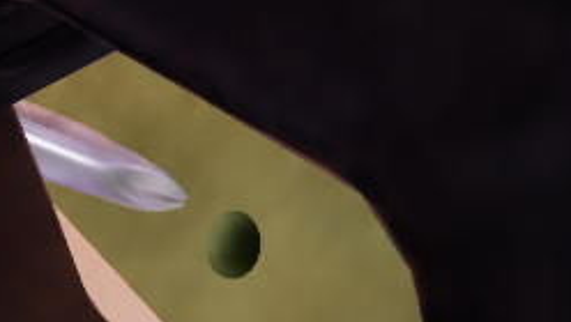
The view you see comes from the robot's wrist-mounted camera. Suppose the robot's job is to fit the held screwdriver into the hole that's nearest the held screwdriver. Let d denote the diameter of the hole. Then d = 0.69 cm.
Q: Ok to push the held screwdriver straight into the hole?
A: Not yet. Tilt the held screwdriver's back end 5° toward the bottom of the picture and 9° toward the viewer, pivoting on its leading end. Move the held screwdriver 3.0 mm toward the bottom of the picture. Then slide it straight in.
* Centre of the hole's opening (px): [232, 244]
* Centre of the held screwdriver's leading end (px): [181, 199]
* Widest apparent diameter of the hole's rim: 68 px
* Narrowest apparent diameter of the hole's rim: 54 px
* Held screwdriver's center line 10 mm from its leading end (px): [107, 169]
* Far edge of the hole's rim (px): [206, 237]
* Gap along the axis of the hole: 9.7 mm
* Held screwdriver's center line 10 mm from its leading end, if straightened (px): [116, 181]
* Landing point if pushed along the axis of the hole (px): [241, 215]
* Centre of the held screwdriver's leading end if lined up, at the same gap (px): [173, 229]
